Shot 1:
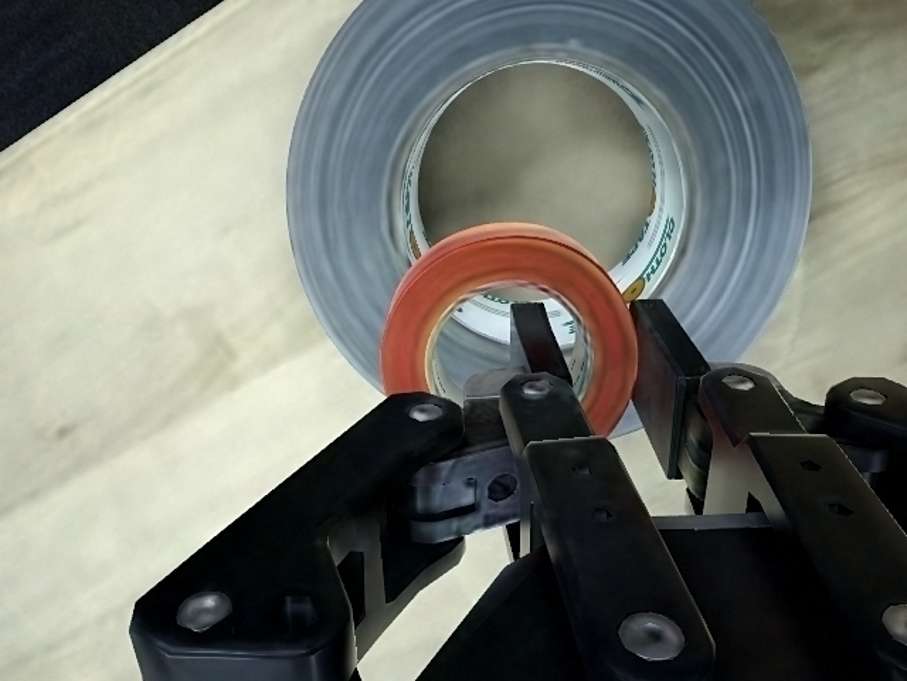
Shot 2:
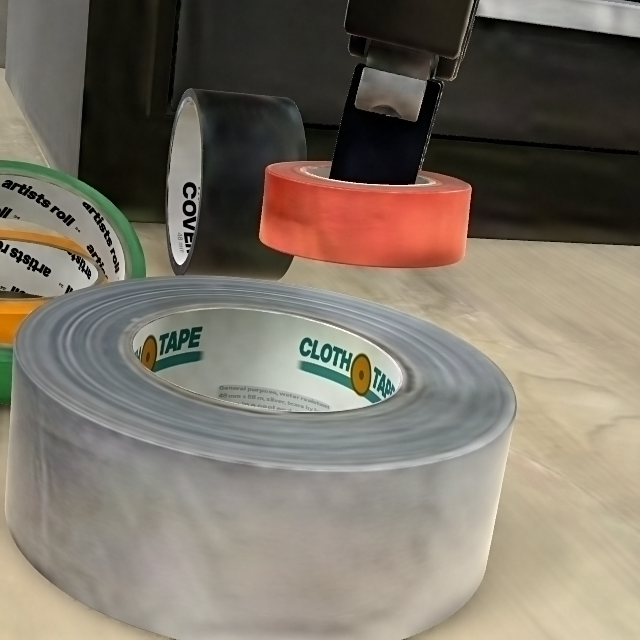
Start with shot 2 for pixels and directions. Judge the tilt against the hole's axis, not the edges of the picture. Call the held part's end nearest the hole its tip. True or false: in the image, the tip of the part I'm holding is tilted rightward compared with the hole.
True
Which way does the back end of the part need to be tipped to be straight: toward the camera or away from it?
The back end needs to be tipped toward the camera.
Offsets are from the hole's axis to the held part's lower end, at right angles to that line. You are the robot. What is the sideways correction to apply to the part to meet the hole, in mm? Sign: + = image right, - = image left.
-20.7 mm
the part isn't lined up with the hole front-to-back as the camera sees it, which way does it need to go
back, away from the camera
